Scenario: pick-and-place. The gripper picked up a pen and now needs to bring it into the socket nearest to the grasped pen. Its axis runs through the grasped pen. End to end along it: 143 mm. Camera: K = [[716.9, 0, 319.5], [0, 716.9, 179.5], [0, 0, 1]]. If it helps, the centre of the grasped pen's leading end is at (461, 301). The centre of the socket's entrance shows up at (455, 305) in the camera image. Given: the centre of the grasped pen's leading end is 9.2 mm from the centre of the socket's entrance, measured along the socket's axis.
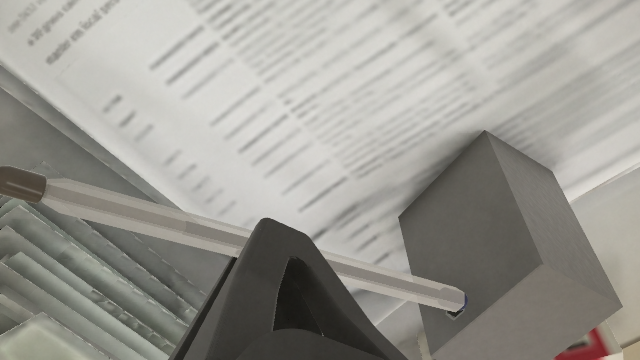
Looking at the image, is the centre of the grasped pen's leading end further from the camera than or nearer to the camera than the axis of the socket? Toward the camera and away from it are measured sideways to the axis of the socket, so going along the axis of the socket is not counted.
Nearer
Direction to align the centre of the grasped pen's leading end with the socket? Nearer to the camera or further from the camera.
Further
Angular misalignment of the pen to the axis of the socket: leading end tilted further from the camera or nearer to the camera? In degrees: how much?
10° further
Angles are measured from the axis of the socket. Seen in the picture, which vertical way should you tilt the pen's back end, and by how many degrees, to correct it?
Up, 7°
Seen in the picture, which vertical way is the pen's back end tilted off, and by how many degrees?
Down, 7°
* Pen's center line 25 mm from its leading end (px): (404, 286)
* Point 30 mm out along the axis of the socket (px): (386, 273)
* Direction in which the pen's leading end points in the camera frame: [0.78, 0.27, 0.57]
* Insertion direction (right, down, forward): [0.81, 0.41, 0.41]
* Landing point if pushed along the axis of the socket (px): (482, 311)
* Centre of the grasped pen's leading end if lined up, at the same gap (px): (435, 295)
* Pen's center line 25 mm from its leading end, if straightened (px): (399, 272)
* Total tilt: 12°
